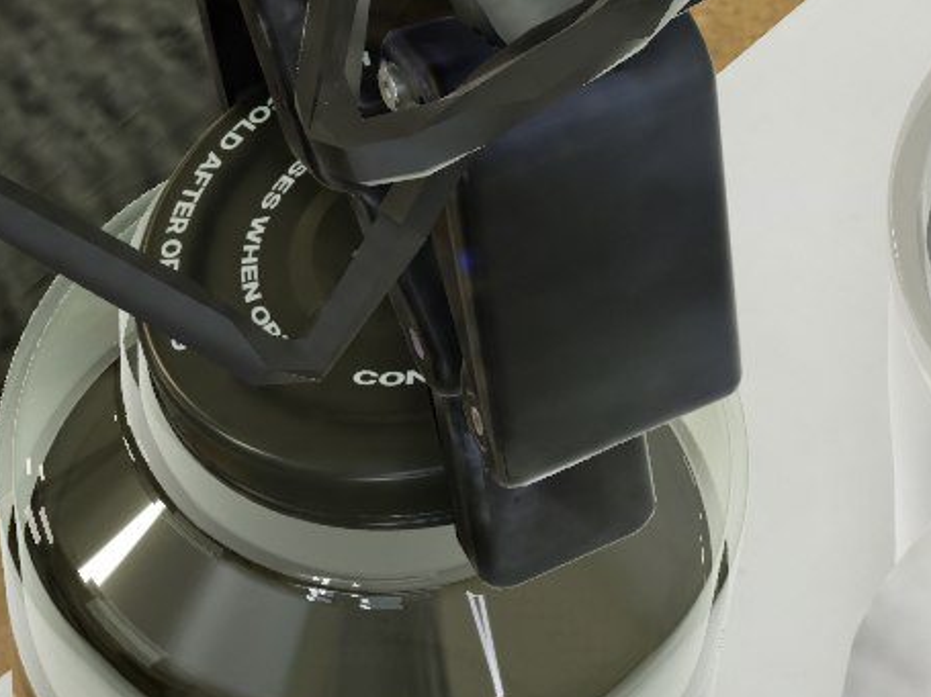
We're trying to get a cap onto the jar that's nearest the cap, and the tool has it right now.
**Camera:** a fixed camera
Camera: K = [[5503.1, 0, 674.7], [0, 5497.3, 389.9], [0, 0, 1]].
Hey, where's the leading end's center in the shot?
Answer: [437, 292]

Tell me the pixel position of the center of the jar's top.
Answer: [382, 304]

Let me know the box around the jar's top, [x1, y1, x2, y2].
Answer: [119, 90, 642, 530]

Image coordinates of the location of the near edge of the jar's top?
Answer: [368, 532]

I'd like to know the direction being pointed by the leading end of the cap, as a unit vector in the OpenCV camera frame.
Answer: [0.20, 0.61, 0.77]

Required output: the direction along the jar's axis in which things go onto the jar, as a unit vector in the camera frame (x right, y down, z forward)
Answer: [-0.07, 0.52, 0.85]

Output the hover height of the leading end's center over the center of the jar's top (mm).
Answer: 12 mm

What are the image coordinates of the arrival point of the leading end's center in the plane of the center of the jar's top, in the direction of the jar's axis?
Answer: [433, 349]

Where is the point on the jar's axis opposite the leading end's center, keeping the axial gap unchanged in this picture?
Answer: [384, 247]

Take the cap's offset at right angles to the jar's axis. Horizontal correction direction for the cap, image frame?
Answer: left

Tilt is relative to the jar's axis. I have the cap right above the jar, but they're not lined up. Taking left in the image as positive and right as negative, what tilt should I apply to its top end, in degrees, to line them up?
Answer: -16°

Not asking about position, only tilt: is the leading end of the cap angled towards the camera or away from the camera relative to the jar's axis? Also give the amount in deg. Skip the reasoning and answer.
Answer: towards, 6°

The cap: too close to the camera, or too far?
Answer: Too close

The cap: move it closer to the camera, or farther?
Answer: Farther
